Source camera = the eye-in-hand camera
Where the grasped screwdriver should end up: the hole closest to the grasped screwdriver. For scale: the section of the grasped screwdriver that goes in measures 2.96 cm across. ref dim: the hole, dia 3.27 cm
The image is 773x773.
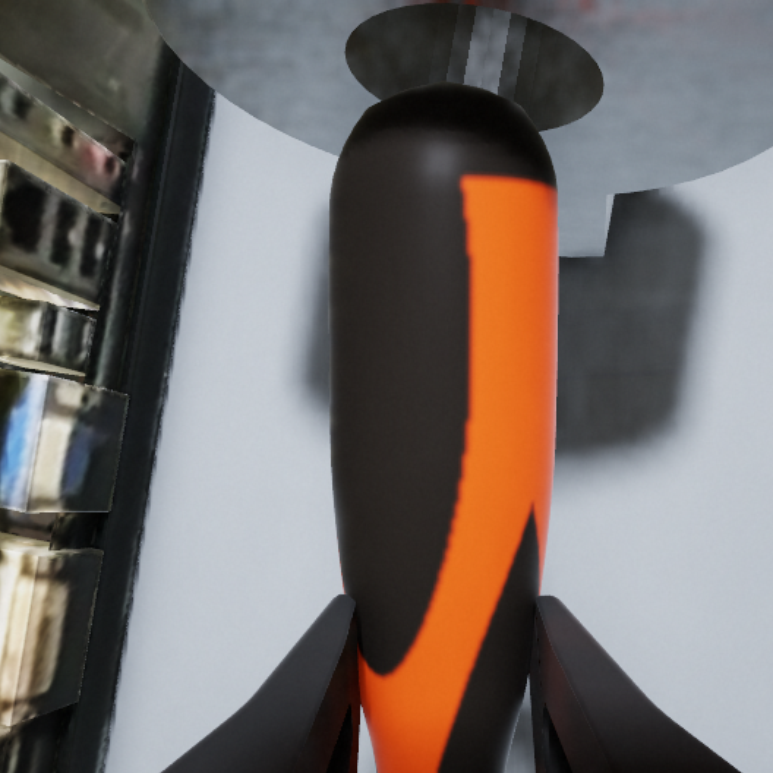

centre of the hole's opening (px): (472, 77)
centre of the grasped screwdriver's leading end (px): (443, 80)
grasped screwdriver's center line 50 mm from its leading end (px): (442, 469)
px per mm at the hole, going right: 7.9
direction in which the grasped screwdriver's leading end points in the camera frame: [-0.01, -0.99, -0.17]
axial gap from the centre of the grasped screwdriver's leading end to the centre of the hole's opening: 1 mm
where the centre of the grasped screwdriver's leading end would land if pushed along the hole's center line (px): (444, 73)
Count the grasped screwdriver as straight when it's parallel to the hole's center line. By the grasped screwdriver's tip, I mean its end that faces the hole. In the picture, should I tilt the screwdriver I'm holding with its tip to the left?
No
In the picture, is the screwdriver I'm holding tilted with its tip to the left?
Yes
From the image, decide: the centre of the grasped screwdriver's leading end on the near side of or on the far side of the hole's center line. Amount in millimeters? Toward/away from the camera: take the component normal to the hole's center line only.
0 mm
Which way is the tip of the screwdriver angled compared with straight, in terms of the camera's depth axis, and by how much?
Toward the camera, 10.3°
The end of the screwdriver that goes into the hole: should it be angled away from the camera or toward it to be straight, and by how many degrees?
Away from the camera, 10.3°
